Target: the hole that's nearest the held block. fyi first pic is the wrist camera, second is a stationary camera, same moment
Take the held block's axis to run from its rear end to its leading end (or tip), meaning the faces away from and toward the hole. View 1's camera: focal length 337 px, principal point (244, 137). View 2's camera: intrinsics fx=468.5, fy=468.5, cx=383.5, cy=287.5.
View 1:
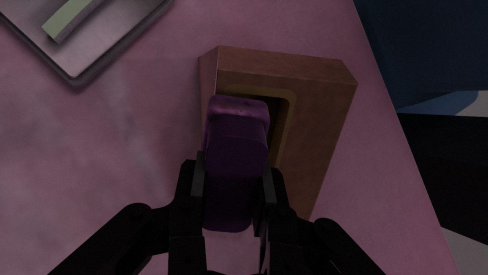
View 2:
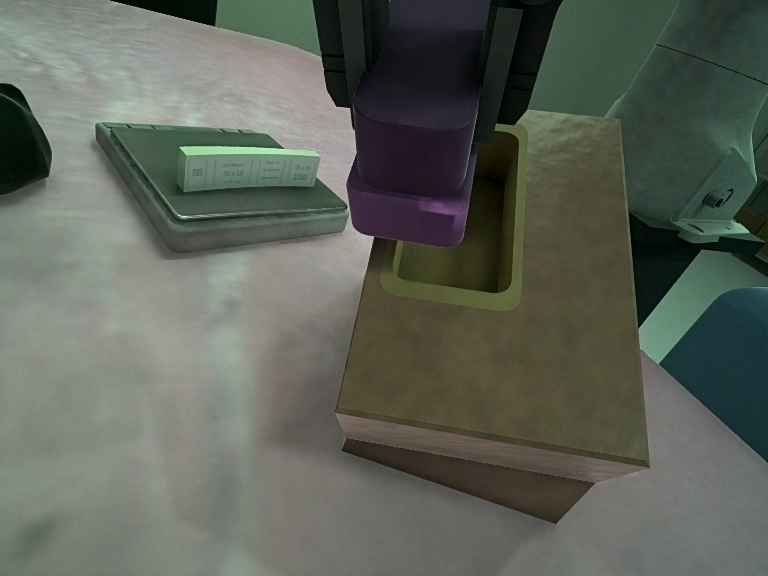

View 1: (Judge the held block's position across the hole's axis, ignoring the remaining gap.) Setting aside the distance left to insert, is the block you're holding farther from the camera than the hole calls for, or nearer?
Nearer
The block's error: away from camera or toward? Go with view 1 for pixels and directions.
Toward the camera.
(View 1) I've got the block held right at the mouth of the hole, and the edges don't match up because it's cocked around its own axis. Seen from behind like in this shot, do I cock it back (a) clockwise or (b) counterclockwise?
b
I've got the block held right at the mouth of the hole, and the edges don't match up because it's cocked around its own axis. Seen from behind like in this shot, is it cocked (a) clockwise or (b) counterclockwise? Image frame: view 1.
a
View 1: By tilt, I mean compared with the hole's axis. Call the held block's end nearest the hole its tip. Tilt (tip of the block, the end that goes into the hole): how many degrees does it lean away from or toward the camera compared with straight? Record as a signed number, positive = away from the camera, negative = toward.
3°
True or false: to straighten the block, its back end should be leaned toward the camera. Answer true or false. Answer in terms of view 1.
false
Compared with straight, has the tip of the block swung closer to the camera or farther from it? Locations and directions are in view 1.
farther
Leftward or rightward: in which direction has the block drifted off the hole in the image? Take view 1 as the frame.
Leftward
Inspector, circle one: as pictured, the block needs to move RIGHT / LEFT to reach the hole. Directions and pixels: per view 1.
Right
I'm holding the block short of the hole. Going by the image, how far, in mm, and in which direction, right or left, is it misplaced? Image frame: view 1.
13 mm, left
